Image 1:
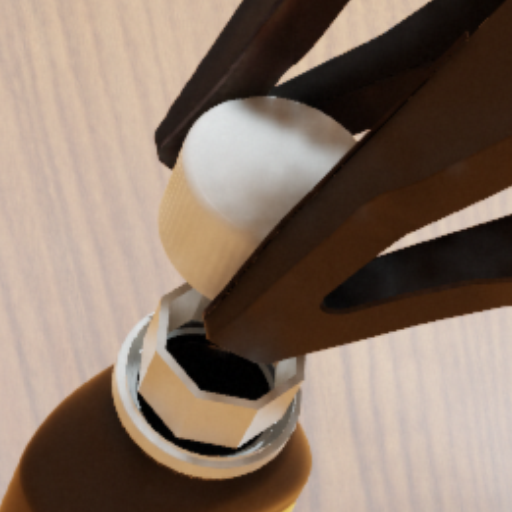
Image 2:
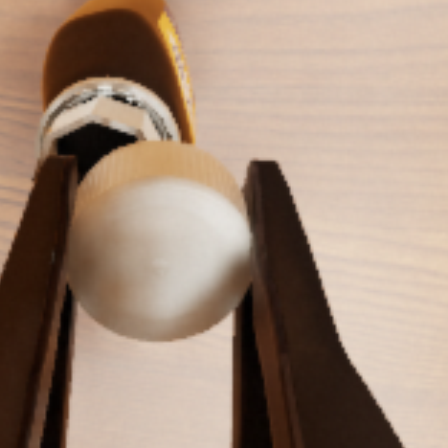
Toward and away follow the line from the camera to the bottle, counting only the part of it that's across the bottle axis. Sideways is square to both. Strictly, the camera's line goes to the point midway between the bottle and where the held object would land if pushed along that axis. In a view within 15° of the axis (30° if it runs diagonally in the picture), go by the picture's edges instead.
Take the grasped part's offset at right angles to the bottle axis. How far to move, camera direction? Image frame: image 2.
1 mm toward the camera.
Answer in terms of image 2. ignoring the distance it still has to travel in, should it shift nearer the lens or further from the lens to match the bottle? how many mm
nearer the lens, 1 mm
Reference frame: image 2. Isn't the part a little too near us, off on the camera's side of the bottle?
No
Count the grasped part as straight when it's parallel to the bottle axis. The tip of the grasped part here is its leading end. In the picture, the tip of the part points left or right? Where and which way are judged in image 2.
left
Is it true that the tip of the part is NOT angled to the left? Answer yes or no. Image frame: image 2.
no
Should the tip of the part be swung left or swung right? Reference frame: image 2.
It should be swung right.
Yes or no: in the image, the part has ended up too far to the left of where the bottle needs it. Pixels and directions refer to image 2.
No
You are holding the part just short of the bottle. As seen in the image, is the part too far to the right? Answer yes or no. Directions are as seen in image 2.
Yes
